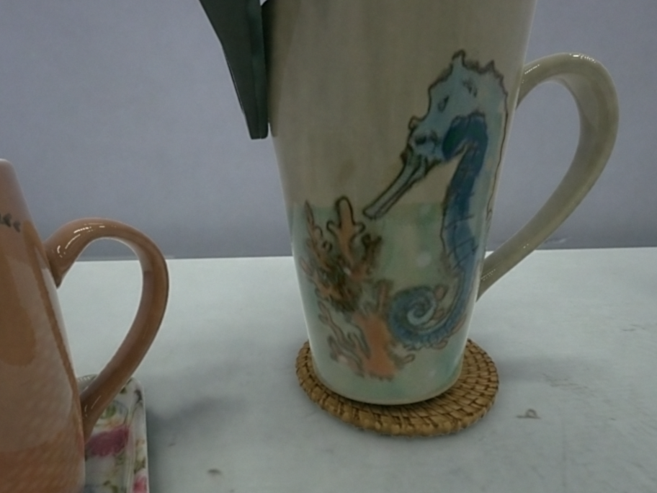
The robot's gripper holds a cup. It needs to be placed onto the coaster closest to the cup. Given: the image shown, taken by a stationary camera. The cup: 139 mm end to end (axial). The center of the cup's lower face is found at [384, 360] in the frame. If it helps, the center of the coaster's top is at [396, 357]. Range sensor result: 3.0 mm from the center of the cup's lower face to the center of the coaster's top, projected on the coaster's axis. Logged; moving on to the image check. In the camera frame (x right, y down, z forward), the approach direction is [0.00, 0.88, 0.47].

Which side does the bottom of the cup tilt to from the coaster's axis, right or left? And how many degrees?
right, 4°
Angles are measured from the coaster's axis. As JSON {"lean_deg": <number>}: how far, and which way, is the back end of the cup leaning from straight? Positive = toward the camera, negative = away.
{"lean_deg": -2}
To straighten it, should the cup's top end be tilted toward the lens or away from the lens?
Toward the lens, 2 degrees.
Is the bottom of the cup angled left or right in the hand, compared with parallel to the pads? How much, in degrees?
left, 4°
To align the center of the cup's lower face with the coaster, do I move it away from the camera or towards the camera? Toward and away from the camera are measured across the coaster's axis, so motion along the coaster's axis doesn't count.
away
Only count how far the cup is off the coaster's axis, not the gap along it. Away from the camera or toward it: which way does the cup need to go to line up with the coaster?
away
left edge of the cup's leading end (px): [315, 357]
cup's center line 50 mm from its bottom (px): [385, 268]
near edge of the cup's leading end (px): [378, 405]
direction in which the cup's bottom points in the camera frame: [0.07, 0.90, 0.44]
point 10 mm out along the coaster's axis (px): [397, 341]
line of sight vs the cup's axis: 59°
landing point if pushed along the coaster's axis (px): [384, 365]
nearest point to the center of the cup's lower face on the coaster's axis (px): [396, 352]
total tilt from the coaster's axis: 4°
